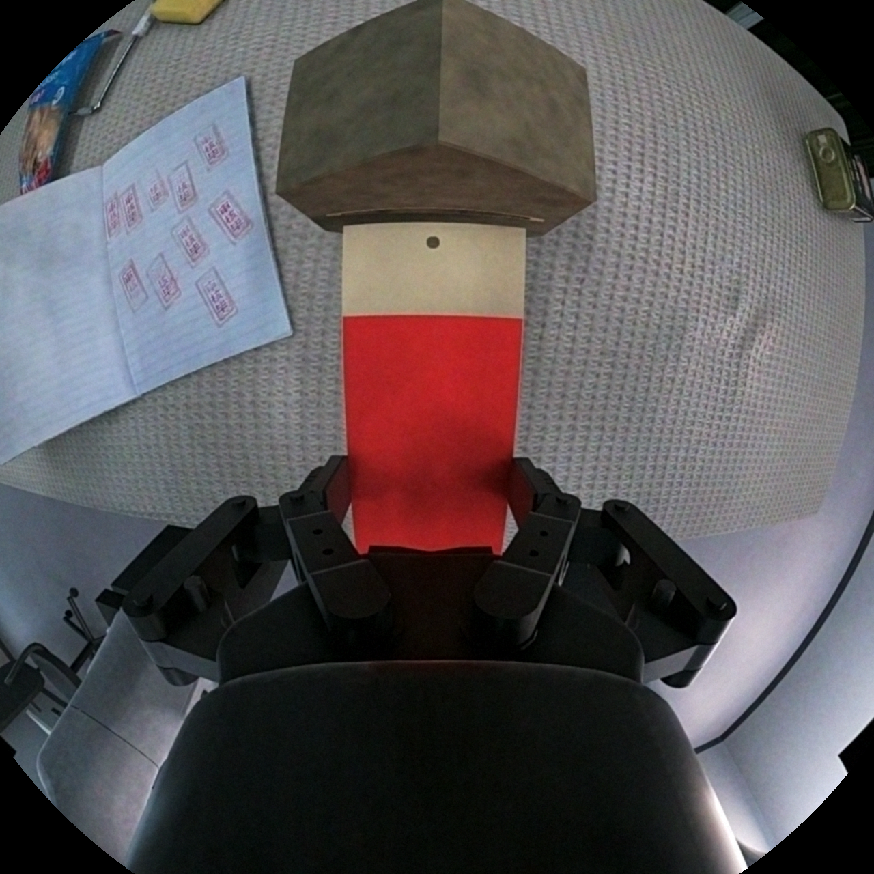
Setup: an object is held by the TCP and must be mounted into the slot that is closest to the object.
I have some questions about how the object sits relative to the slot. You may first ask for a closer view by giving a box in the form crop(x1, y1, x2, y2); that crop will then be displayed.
crop(270, 130, 730, 590)
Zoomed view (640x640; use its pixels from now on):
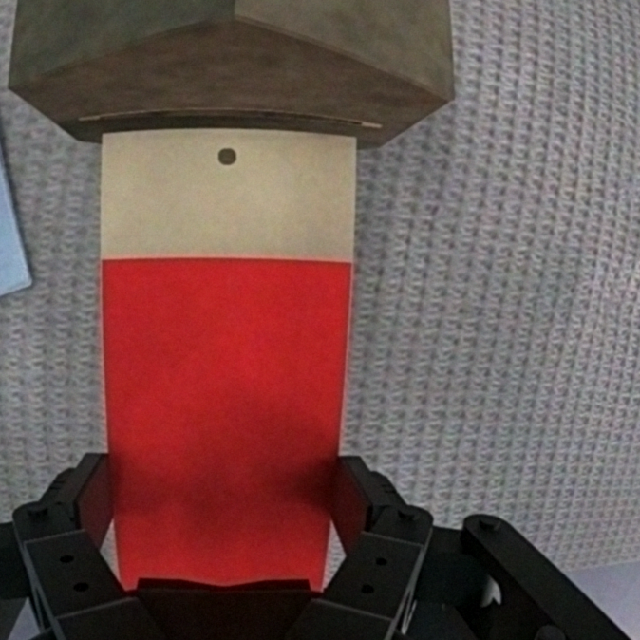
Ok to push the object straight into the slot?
Yes. It's lined up and straight, so slide it straight in.
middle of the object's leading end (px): (229, 128)
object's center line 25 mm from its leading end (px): (227, 216)
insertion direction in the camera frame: [0.02, -0.95, -0.32]
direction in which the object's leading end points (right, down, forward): [0.02, -0.95, -0.32]
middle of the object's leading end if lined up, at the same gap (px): (230, 129)
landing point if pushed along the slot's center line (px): (230, 110)
